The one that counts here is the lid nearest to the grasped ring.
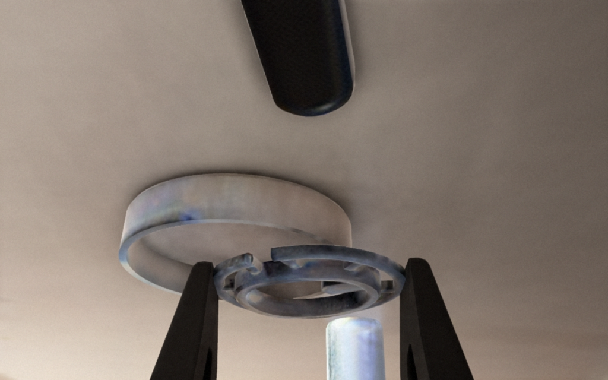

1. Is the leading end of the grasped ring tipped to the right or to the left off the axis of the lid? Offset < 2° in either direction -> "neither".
neither
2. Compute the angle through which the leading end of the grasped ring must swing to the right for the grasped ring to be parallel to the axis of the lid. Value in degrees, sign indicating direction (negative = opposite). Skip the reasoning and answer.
1
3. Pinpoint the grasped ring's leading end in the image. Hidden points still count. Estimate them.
(305, 277)
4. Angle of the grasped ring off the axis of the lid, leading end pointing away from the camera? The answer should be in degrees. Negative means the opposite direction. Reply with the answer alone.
-1
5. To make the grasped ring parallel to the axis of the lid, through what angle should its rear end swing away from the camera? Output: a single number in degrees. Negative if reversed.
-1
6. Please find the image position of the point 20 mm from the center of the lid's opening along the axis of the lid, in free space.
(229, 365)
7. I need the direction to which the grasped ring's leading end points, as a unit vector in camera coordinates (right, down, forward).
[0.00, -0.90, 0.43]
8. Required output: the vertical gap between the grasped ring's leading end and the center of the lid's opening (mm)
3.4 mm
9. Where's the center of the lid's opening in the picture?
(237, 267)
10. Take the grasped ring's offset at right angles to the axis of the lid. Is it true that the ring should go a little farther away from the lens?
Yes
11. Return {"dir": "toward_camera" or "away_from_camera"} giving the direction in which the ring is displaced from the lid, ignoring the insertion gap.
{"dir": "toward_camera"}
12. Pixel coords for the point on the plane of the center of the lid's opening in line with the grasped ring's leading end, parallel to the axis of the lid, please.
(305, 261)
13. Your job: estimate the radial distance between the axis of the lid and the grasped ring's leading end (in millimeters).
14.6 mm
